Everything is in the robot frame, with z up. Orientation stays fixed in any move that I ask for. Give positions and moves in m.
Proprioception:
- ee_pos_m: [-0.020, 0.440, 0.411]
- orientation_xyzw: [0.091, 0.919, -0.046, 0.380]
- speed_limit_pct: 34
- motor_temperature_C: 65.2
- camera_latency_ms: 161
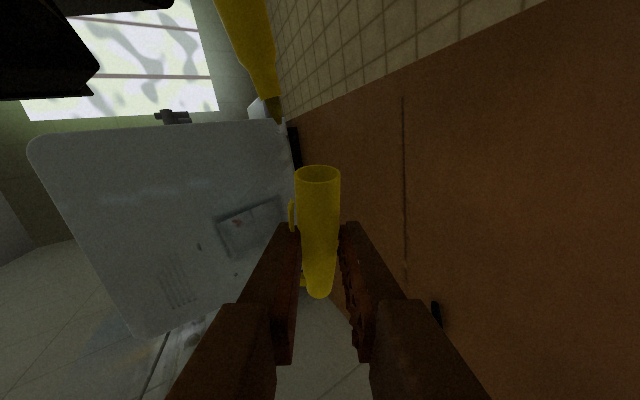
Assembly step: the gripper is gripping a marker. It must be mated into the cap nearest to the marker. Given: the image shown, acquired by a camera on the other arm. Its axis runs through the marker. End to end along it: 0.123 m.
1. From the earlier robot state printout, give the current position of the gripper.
[-0.020, 0.440, 0.411]
